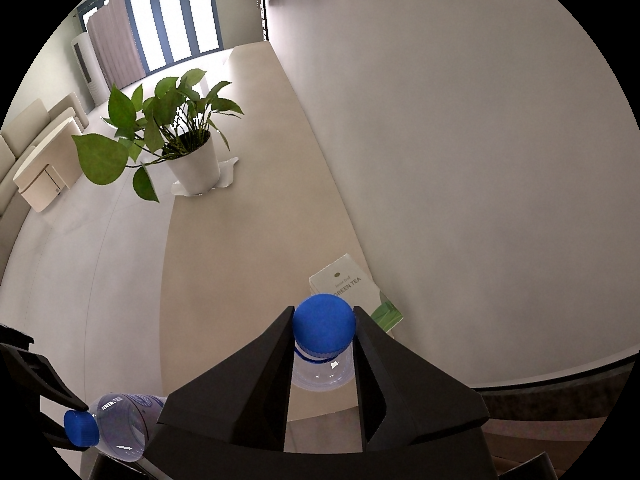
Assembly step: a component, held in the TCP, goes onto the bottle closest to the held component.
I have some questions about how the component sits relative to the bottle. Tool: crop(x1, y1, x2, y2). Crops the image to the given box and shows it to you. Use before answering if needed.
crop(260, 270, 380, 390)
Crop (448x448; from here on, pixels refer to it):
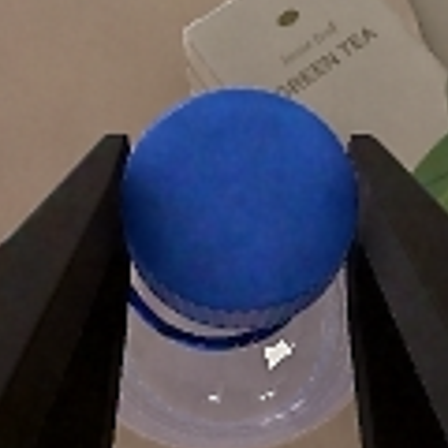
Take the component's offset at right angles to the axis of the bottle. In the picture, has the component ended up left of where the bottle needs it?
No
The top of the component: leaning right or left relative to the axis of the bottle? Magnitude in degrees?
Right, 1 degree
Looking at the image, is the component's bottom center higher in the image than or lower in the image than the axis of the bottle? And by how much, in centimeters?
Higher, 0.2 cm
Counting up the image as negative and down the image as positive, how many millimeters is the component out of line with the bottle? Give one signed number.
-2 mm
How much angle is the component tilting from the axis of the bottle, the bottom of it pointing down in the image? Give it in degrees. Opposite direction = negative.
3
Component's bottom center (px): [238, 220]
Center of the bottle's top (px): [215, 238]
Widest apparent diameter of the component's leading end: 226 px
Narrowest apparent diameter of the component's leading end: 212 px
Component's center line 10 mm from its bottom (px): [239, 199]
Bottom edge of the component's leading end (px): [238, 330]
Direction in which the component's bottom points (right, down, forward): [0.00, 0.59, 0.80]
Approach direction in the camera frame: [0.01, 0.55, 0.84]
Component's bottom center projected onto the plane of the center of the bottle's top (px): [237, 226]
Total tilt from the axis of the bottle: 3 degrees
